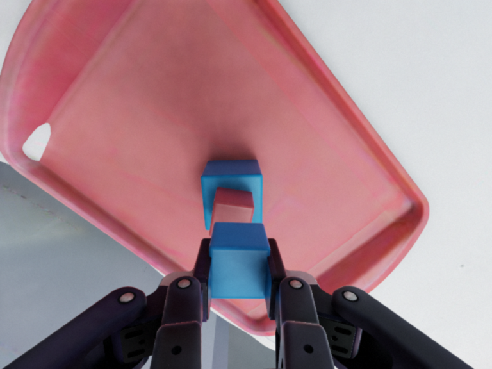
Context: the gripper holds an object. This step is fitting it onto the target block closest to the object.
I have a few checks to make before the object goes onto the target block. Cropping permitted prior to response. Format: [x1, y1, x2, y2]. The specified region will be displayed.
[170, 150, 330, 310]
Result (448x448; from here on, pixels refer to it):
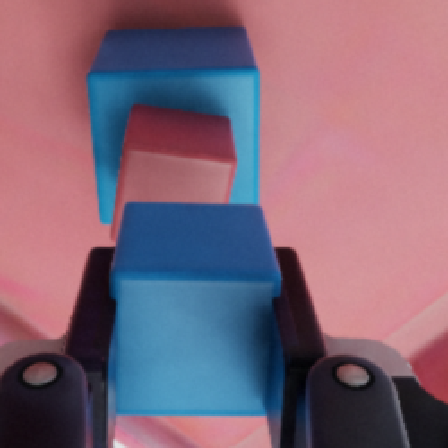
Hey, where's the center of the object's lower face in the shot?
(191,263)
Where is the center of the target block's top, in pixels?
(172,203)
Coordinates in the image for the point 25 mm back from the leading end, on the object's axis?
(192,334)
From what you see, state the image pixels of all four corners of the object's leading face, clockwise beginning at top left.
(123,198), (263,202), (254,323), (122,321)
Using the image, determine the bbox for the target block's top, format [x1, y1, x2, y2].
[108, 143, 238, 258]
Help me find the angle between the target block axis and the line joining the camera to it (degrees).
30°
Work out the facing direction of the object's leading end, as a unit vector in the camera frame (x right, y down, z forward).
[-0.04, -0.27, 0.96]
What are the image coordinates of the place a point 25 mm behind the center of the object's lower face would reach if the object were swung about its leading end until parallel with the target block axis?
(192,345)
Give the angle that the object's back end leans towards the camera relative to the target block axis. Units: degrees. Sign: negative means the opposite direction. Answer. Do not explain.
5
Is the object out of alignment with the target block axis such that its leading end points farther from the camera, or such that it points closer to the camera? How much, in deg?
farther, 5°
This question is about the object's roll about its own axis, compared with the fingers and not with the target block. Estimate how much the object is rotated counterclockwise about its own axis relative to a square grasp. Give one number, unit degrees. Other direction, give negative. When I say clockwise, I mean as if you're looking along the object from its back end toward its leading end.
-1
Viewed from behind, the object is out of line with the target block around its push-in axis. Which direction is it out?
Counterclockwise
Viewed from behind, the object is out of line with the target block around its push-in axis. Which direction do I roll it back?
Clockwise
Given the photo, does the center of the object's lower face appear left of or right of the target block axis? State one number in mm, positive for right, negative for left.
4.7
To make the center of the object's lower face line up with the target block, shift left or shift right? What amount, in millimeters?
left, 4.7 mm
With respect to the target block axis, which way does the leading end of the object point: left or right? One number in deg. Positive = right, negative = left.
0
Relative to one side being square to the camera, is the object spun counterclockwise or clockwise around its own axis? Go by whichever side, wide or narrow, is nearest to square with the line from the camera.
clockwise
